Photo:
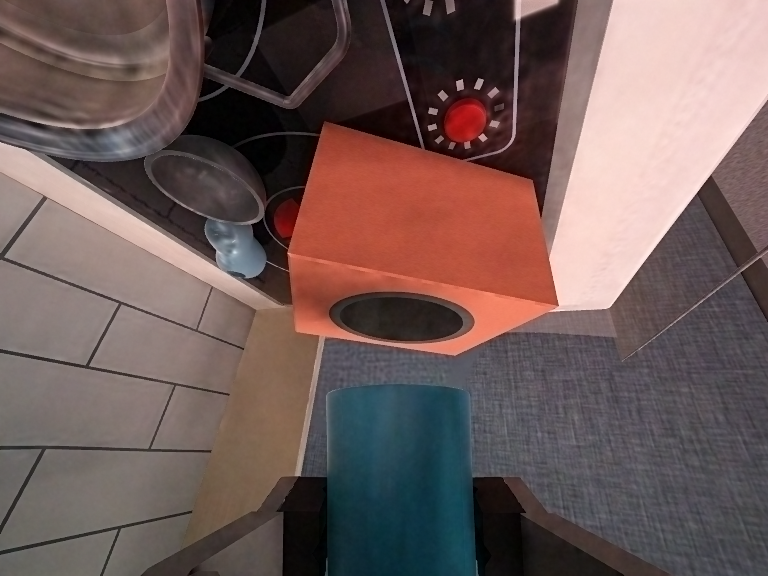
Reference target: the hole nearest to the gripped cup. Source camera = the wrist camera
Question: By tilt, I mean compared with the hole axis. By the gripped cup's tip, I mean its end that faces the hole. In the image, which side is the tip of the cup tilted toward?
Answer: Left
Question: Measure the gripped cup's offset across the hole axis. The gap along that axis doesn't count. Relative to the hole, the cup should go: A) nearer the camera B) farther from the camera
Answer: B
